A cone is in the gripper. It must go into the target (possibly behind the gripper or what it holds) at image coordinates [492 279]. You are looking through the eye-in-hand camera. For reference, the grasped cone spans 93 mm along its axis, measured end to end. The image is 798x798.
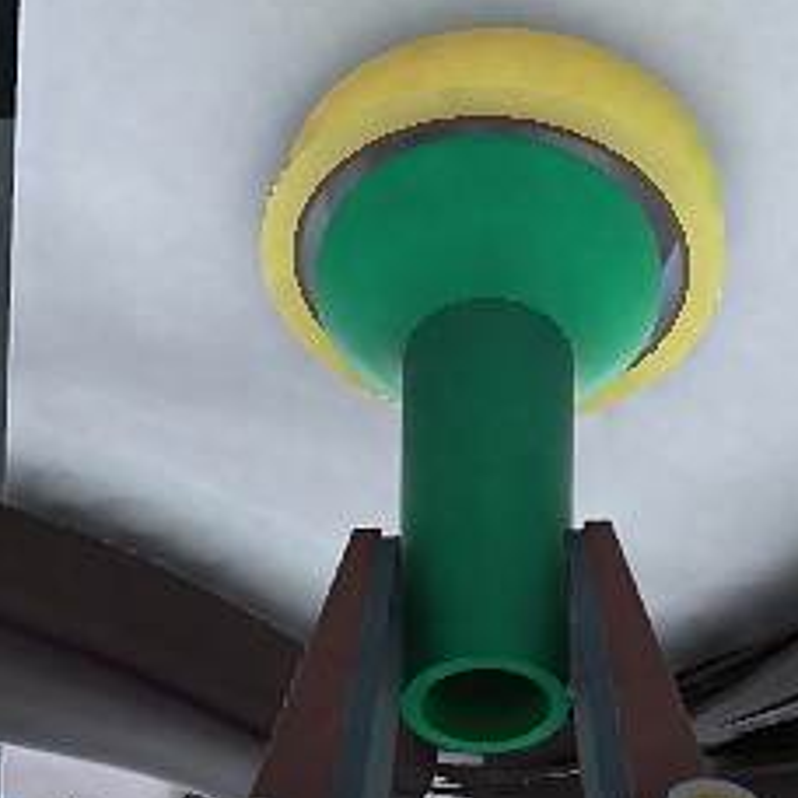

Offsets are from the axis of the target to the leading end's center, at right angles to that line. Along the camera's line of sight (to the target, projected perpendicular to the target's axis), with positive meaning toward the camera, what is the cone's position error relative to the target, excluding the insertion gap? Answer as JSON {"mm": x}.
{"mm": 4}

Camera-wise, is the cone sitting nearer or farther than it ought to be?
nearer

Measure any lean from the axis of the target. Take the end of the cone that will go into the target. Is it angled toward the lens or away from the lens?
Away from the lens
